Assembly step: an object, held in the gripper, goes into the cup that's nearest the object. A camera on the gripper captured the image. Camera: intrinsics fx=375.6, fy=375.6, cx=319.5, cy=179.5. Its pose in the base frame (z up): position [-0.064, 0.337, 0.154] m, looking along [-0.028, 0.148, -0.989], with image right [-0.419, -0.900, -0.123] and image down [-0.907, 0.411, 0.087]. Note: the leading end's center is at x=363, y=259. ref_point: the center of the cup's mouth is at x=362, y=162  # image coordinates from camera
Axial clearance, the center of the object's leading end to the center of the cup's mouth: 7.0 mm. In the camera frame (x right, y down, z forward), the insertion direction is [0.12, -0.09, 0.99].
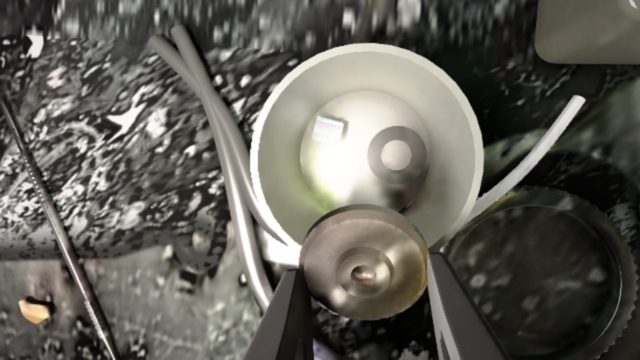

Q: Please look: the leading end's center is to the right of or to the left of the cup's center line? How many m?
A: 0.000 m

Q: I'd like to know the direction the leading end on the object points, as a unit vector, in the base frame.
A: [0.27, -0.11, -0.96]

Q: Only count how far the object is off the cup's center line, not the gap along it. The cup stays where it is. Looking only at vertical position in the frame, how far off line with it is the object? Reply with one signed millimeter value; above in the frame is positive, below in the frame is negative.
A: -23 mm

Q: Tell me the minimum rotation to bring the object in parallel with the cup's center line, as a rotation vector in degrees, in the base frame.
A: [6, 16, 0]

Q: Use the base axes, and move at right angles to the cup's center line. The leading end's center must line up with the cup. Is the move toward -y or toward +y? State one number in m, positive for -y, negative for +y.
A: +0.009

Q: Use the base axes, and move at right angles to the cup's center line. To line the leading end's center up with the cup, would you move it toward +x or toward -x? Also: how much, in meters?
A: 0.021 m +x

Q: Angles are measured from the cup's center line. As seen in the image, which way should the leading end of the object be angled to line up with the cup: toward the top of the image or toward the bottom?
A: bottom

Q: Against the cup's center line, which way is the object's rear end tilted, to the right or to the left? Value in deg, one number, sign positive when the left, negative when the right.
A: -1

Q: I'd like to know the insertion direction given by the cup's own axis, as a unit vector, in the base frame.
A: [0.00, 0.00, -1.00]
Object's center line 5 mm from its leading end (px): x=363, y=271
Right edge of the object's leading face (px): x=428, y=260
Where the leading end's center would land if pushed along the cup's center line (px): x=363, y=251
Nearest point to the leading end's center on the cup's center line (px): x=362, y=163
